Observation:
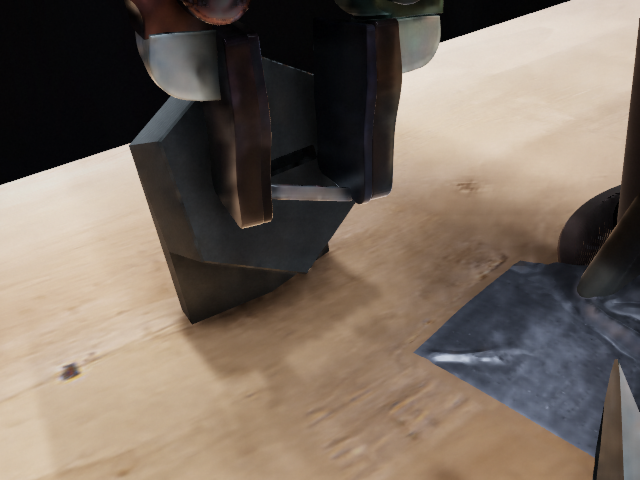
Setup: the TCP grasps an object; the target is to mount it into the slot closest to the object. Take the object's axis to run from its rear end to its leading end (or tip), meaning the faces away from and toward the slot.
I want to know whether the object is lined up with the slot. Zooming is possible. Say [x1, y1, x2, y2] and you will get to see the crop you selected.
[190, 130, 360, 300]
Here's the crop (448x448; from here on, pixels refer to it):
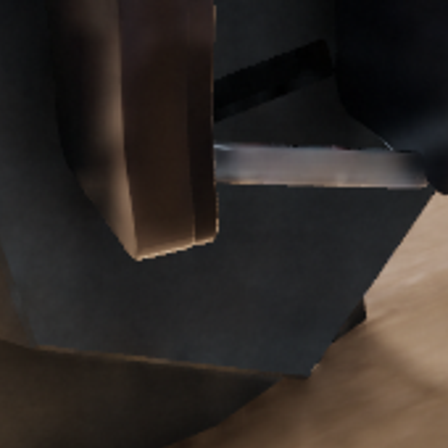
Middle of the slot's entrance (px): [222, 98]
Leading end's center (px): [264, 161]
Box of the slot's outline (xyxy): [97, 37, 335, 164]
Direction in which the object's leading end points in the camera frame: [-0.56, -0.12, 0.82]
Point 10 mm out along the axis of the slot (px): [279, 97]
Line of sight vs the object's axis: 31 deg
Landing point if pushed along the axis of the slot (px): [208, 158]
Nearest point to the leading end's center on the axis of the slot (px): [278, 97]

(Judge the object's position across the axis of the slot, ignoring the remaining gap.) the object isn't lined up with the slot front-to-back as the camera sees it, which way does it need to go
back, away from the camera

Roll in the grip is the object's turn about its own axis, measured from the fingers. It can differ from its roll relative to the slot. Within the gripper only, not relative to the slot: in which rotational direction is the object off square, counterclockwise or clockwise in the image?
Clockwise

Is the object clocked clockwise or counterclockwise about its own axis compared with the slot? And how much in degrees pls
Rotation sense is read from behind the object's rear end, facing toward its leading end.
Clockwise, 22 deg

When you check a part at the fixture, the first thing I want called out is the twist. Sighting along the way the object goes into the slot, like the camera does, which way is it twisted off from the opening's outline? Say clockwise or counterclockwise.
clockwise

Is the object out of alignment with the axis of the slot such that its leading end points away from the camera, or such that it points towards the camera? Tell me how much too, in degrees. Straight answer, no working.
Towards, 1 deg

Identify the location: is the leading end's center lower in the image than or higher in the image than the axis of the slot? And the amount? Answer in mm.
Lower, 5 mm

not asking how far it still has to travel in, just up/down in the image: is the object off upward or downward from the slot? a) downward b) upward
a
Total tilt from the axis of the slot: 1 deg
